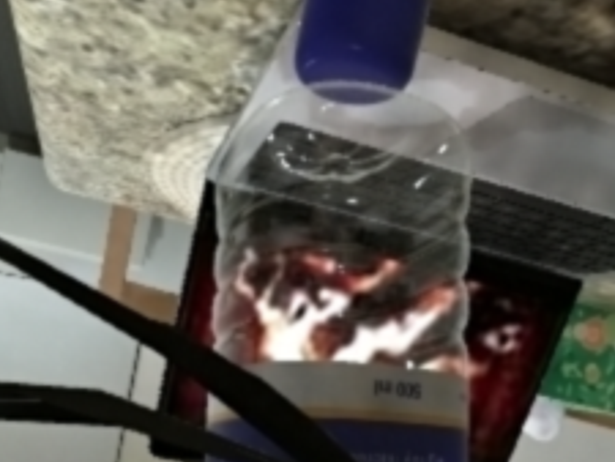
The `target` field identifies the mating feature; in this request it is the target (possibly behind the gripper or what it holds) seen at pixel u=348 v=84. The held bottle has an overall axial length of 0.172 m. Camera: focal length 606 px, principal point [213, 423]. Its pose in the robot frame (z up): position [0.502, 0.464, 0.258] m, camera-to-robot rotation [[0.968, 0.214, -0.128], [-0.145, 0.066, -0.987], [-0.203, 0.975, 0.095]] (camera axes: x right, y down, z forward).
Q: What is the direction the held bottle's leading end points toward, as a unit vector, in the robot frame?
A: [-0.18, -0.15, -0.97]
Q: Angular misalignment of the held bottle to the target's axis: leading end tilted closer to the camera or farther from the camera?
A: farther
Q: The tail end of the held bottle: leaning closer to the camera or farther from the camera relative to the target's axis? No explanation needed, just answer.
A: closer
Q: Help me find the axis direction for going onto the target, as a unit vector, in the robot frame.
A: [0.00, 0.00, -1.00]
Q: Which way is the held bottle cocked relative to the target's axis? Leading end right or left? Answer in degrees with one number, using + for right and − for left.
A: -10
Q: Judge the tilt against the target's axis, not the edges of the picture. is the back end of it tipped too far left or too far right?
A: right
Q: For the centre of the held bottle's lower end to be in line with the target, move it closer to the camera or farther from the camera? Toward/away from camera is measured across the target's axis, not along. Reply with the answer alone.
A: closer
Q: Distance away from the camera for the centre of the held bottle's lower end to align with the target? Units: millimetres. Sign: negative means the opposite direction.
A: -5.4
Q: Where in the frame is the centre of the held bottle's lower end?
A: [337, 139]
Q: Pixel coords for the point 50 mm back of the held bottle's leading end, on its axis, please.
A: [332, 323]
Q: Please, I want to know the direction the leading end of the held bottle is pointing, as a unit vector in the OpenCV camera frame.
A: [0.04, -1.00, 0.08]
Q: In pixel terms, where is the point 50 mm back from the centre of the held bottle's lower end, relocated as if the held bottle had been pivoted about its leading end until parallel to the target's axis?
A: [297, 324]
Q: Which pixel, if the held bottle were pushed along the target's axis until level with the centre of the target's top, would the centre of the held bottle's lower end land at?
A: [347, 94]
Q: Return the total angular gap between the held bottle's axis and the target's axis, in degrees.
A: 14 deg
